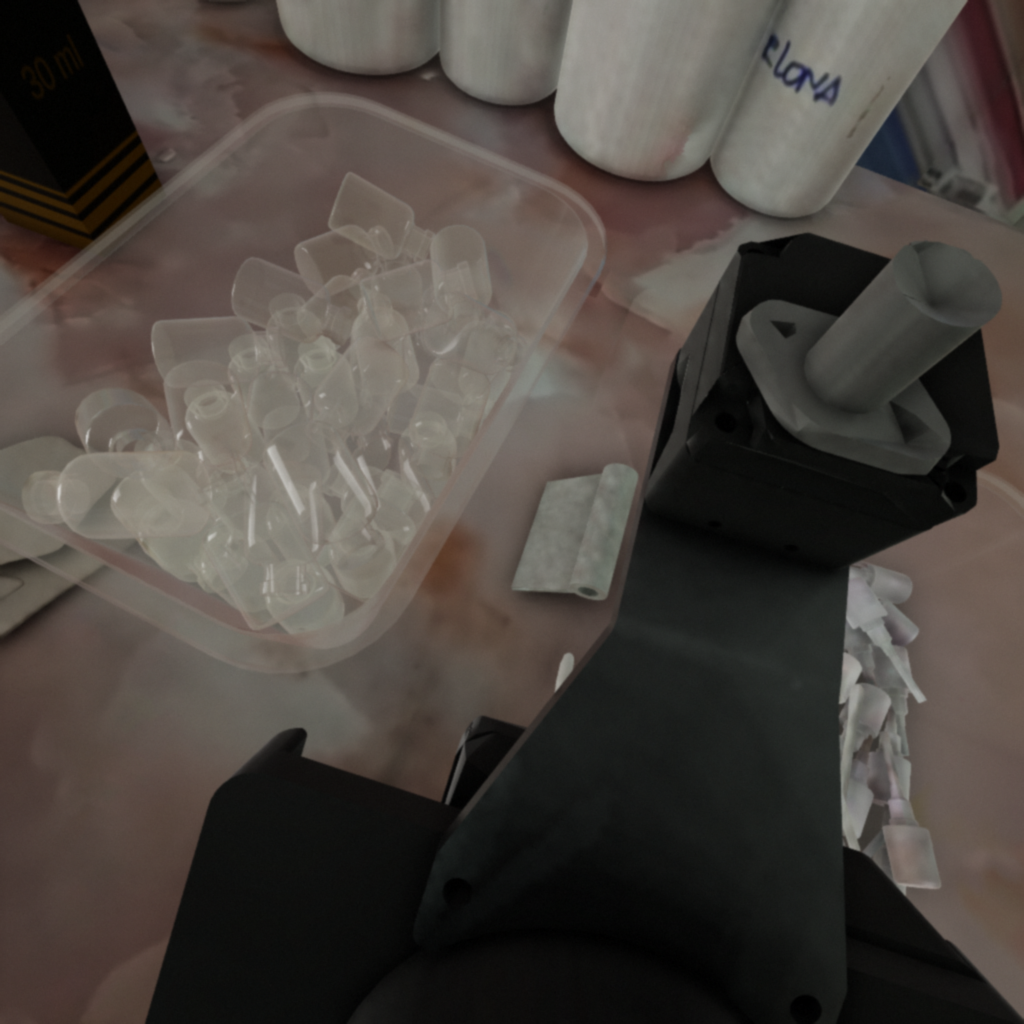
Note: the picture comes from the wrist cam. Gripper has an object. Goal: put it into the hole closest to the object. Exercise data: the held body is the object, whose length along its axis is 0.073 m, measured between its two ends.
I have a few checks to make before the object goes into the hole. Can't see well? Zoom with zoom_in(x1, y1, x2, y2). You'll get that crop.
zoom_in(510, 570, 680, 740)
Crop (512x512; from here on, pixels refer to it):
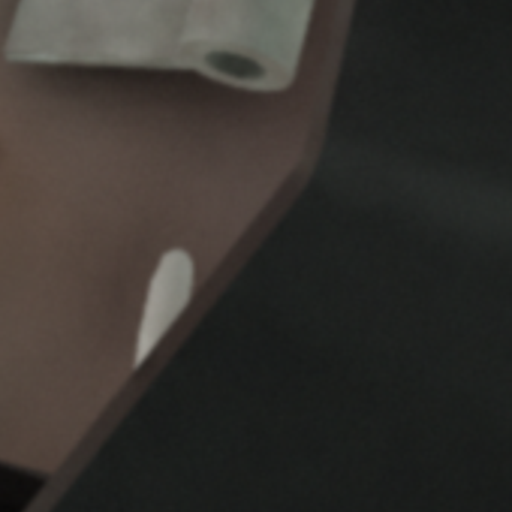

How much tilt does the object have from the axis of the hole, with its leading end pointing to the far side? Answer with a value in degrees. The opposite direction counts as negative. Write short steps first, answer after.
If it were straight, the object would be seen about 75° from end-on
It's seen about 84° from end-on
Its back end leans 84 - 75 = 9° to the far side, so its leading end points to the near side
Answer: -9

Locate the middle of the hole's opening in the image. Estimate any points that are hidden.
(235, 65)

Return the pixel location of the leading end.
(180, 250)

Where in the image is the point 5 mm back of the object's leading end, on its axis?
(168, 298)

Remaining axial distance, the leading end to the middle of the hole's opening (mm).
21.4 mm

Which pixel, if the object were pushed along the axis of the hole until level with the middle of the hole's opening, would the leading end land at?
(232, 64)

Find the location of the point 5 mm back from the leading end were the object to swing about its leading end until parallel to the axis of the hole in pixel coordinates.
(167, 297)

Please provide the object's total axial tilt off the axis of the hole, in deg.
9°
